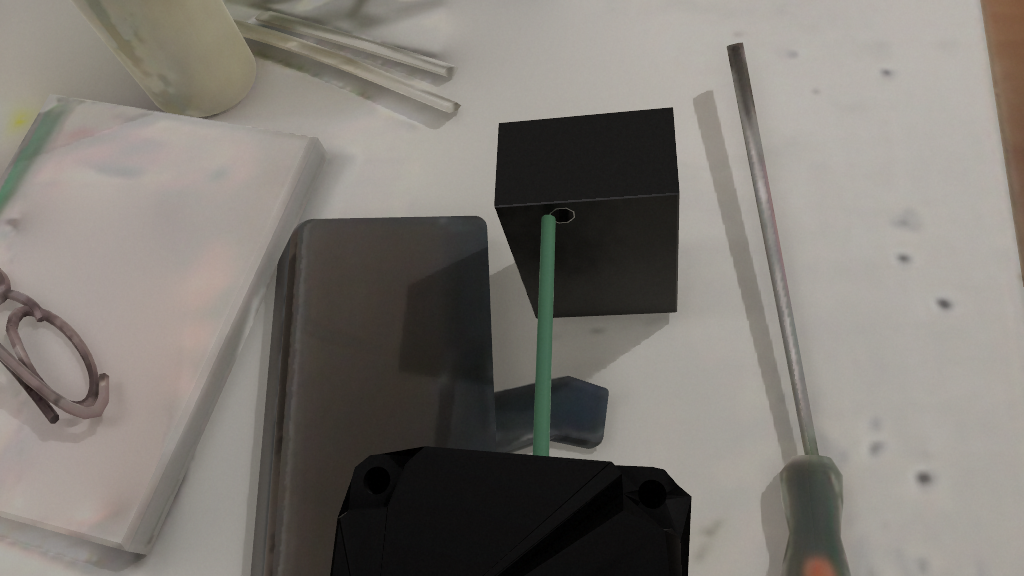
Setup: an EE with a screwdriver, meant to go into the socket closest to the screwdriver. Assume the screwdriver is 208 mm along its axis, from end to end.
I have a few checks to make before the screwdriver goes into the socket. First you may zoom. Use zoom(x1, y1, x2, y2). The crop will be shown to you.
zoom(490, 160, 600, 270)
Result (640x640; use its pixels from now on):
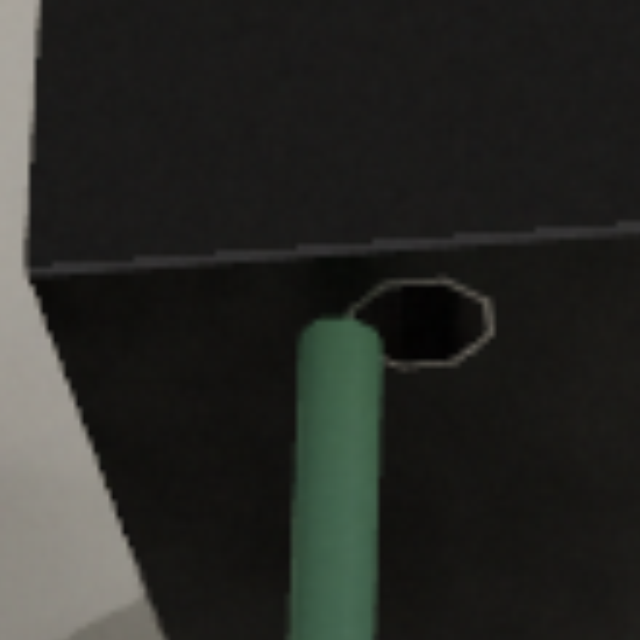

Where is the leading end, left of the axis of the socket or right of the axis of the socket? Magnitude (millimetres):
Left, 4 mm

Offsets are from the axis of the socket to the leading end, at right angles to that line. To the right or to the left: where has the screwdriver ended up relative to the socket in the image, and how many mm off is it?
To the left, 4 mm

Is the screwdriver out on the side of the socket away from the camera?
No

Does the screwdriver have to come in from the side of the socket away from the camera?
No

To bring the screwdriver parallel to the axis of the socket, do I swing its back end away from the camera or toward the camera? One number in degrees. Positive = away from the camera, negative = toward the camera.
3
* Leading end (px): [342, 342]
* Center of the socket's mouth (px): [422, 324]
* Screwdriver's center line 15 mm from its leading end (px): [334, 573]
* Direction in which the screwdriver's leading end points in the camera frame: [0.05, -0.87, 0.49]
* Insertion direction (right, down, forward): [0.04, -0.89, 0.45]
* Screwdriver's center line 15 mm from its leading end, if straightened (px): [338, 579]
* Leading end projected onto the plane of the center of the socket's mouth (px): [342, 305]
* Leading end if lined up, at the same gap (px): [421, 361]
